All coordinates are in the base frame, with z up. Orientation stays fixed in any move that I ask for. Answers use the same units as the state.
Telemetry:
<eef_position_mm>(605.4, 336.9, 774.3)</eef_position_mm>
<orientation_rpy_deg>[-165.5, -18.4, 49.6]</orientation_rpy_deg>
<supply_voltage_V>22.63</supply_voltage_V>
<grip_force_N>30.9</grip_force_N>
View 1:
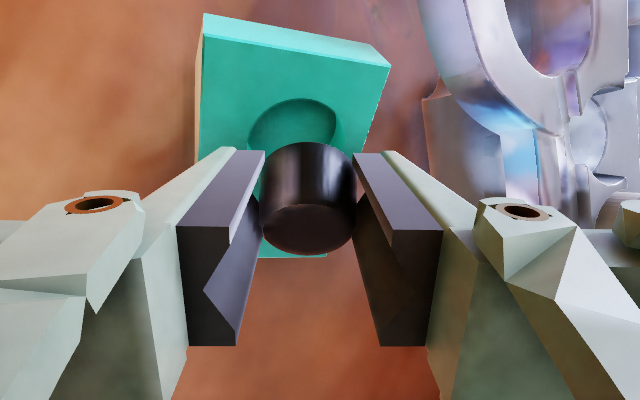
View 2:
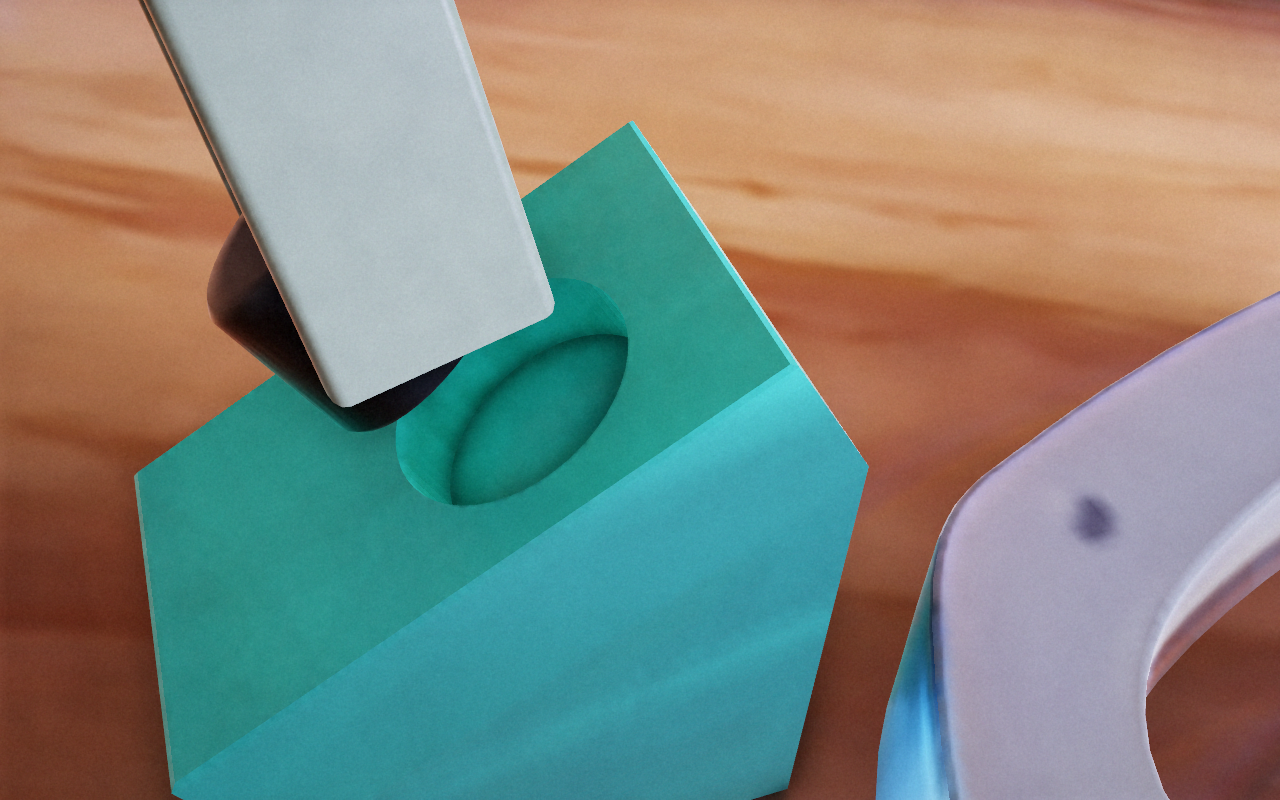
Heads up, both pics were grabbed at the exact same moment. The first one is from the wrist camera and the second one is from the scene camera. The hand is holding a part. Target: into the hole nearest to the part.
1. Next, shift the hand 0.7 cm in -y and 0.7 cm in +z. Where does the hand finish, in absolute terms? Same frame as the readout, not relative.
(605.4, 329.9, 781.3)
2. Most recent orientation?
[-165.5, -18.4, 49.6]
